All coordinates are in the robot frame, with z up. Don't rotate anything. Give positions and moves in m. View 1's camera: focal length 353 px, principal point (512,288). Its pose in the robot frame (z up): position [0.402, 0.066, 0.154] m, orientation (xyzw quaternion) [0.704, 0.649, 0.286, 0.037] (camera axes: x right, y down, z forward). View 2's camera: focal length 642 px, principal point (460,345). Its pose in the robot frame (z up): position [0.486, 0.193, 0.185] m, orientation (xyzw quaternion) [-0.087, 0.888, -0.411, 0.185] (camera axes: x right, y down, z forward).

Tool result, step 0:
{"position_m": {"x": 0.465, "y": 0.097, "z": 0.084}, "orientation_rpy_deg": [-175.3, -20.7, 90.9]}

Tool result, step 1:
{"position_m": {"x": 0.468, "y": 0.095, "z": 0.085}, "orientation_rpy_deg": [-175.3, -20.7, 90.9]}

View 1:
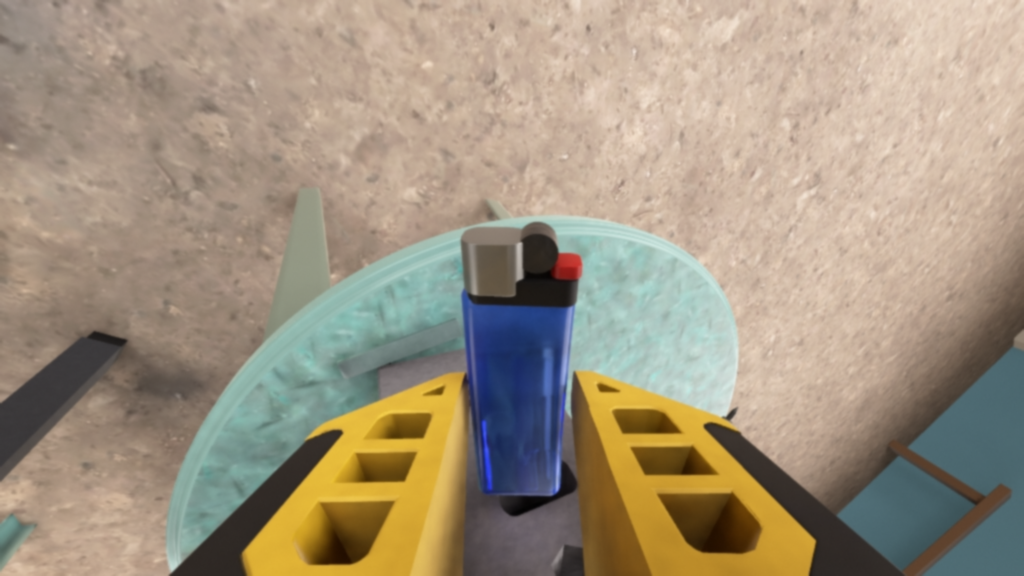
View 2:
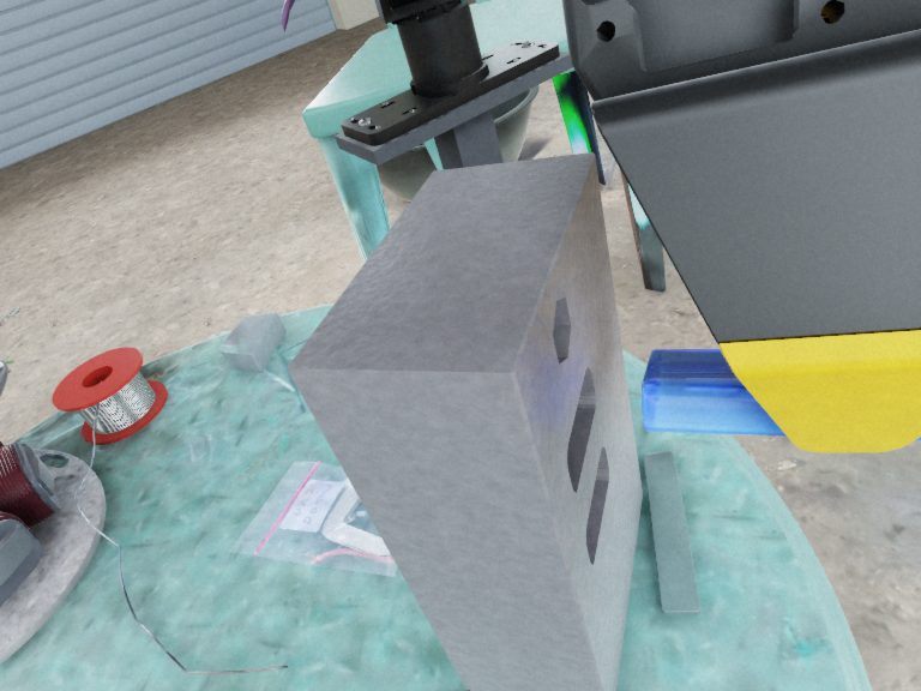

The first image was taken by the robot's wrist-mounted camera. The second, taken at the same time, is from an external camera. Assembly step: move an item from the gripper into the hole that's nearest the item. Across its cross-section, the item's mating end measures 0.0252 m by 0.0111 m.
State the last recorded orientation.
[-175.3, -20.7, 90.9]

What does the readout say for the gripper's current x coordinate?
0.468 m

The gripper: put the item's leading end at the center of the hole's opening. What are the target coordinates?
{"x": 0.481, "y": 0.103, "z": 0.081}

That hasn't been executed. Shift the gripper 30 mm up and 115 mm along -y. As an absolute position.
{"x": 0.468, "y": -0.020, "z": 0.115}
